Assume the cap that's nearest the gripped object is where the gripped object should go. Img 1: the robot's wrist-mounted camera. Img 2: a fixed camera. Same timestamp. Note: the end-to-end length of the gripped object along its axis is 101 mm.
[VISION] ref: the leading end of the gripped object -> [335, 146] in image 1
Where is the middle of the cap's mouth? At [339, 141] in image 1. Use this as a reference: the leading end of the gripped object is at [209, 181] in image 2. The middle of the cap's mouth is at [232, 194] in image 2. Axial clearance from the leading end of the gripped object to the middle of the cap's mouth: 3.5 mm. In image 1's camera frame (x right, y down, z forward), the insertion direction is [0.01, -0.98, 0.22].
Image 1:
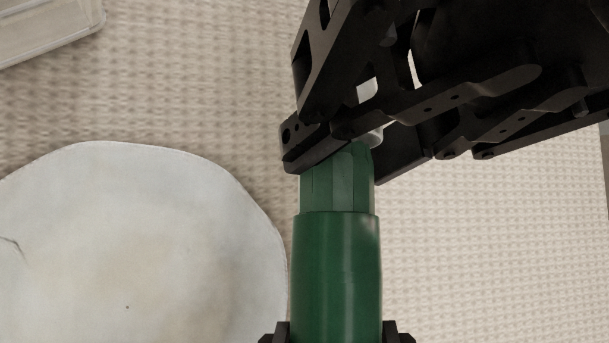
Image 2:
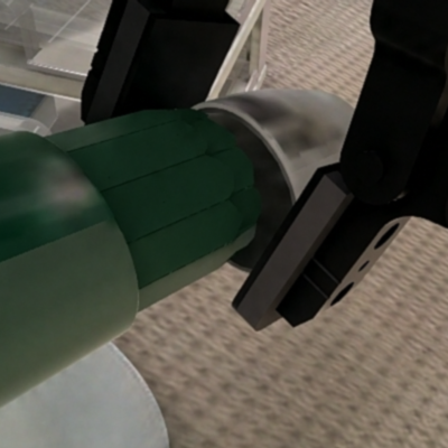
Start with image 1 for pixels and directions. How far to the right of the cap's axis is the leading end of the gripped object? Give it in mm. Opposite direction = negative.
-1.9
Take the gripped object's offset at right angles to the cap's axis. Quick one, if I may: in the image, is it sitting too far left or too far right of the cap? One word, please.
left
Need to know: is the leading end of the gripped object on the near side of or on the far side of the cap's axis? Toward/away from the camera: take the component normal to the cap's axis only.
near side
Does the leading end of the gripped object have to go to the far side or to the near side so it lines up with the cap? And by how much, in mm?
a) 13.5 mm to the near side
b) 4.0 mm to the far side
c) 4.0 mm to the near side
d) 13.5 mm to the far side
b
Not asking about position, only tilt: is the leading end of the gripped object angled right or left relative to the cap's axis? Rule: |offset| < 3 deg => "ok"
ok
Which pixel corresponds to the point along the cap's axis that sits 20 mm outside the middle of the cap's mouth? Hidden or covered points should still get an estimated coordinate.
[340, 185]
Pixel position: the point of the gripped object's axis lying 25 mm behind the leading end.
[335, 202]
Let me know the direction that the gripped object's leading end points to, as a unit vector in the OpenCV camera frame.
[0.01, -0.98, 0.22]
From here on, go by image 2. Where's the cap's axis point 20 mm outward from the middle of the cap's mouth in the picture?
[153, 229]
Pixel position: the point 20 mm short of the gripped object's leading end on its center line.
[124, 215]
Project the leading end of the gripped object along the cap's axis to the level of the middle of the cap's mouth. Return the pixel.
[222, 175]
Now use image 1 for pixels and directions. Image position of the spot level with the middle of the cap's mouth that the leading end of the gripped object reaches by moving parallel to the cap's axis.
[335, 139]
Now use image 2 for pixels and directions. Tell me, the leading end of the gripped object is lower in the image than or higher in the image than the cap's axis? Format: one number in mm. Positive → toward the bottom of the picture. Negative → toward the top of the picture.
-4.4
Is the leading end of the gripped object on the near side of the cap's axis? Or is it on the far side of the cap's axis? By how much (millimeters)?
0.4 mm to the far side
